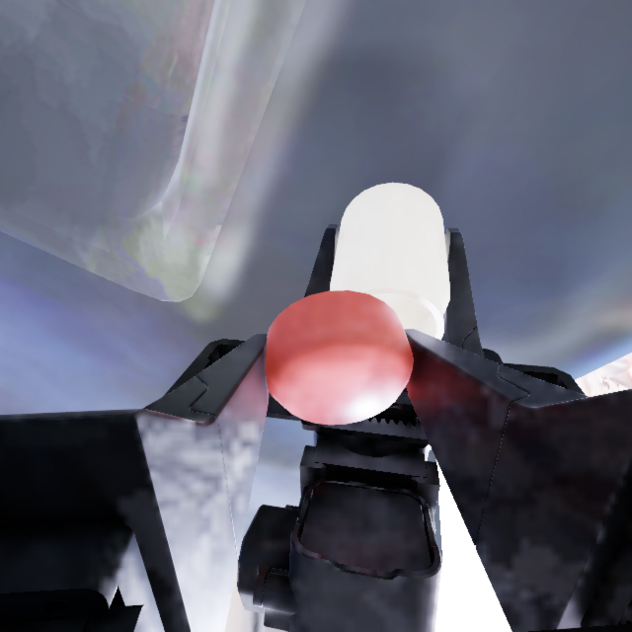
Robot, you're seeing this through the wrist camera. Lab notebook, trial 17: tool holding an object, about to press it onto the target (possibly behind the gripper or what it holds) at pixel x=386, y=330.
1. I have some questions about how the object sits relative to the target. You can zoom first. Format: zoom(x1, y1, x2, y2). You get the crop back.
zoom(170, 180, 520, 530)
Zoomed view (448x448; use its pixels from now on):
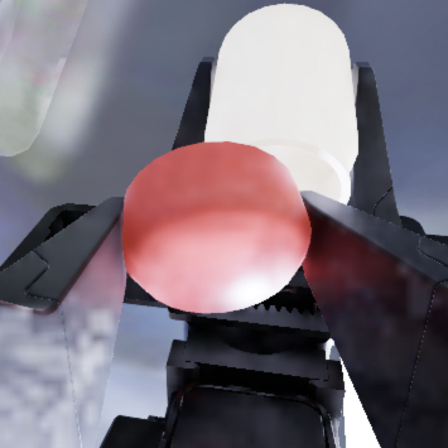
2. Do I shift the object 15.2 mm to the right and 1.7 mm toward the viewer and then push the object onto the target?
Not yet. Tilt the object's rear end 13° to the left and 4° away from the viewer, pivoting on its leading end. Then make that move, and push it straight on.
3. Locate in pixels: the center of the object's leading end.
(210, 211)
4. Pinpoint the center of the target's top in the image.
(276, 192)
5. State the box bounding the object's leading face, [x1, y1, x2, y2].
[122, 141, 298, 265]
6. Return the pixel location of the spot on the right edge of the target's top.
(349, 200)
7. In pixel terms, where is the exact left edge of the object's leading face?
(122, 215)
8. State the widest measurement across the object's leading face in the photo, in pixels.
177
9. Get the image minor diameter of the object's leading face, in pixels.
123
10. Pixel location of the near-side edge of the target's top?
(286, 138)
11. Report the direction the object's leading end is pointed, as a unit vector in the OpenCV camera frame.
[-0.07, -0.66, 0.75]
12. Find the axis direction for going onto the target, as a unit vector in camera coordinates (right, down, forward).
[0.16, -0.70, 0.69]
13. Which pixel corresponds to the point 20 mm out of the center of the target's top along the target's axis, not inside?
(274, 260)
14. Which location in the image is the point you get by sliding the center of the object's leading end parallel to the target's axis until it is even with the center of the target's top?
(214, 190)
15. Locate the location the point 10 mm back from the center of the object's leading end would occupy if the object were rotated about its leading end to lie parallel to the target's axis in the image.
(205, 244)
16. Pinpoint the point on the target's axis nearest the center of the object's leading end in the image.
(276, 213)
